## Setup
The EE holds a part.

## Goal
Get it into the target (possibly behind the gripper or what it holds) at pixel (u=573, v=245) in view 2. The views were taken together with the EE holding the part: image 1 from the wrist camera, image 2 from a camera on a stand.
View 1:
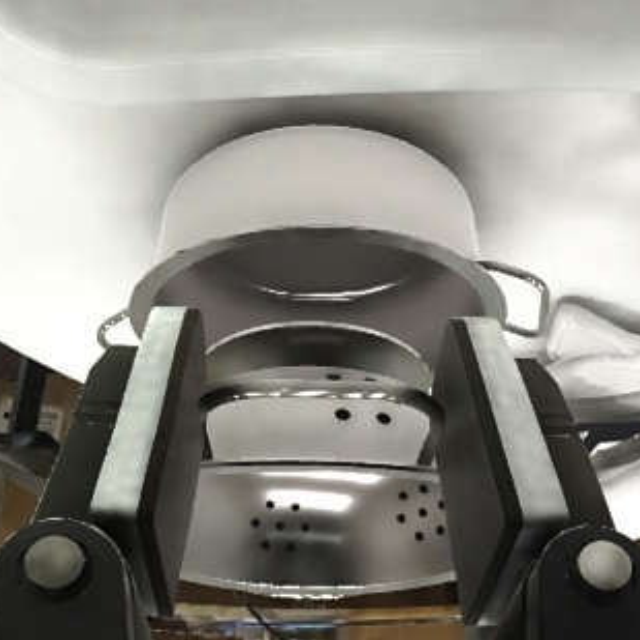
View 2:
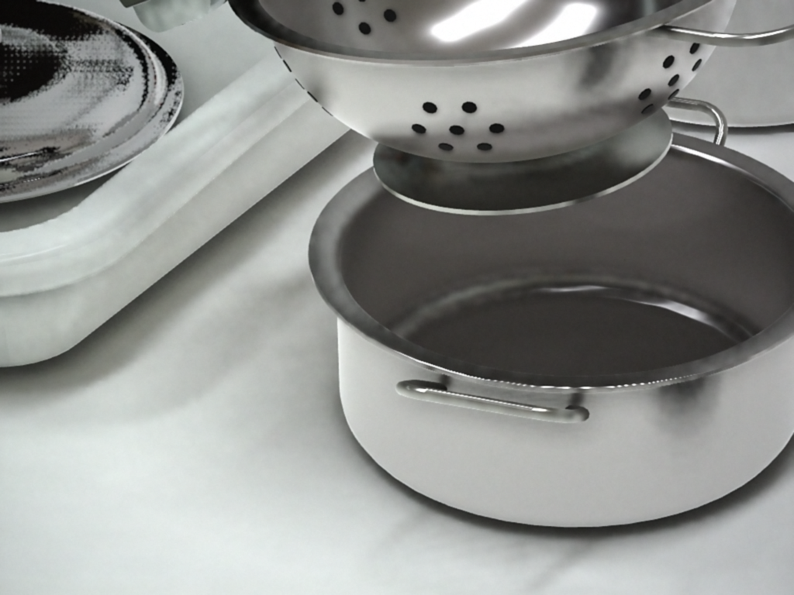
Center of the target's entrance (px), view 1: (317, 335)
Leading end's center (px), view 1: (312, 387)
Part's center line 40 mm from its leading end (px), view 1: (309, 549)
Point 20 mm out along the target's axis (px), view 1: (316, 406)
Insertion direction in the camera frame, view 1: [0.02, -0.82, 0.57]
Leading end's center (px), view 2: (522, 147)
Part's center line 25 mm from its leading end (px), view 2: (508, 25)
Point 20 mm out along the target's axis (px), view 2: (574, 152)
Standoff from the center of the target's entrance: 18.7 mm
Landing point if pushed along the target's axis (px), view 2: (522, 233)
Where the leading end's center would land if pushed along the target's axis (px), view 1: (312, 317)

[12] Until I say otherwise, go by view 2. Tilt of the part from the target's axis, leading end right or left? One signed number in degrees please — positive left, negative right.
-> -6

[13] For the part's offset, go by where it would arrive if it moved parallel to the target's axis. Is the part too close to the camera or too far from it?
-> Too far

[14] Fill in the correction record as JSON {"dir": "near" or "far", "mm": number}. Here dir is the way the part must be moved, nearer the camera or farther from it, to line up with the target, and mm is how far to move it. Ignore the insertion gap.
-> {"dir": "near", "mm": 4.2}

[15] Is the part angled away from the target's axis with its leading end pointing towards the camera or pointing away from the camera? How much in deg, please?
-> Towards, 3°

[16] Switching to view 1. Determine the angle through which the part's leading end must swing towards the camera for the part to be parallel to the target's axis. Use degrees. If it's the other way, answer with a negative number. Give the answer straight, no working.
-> +7

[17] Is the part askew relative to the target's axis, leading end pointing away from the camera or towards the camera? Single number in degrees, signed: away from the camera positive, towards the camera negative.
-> +7
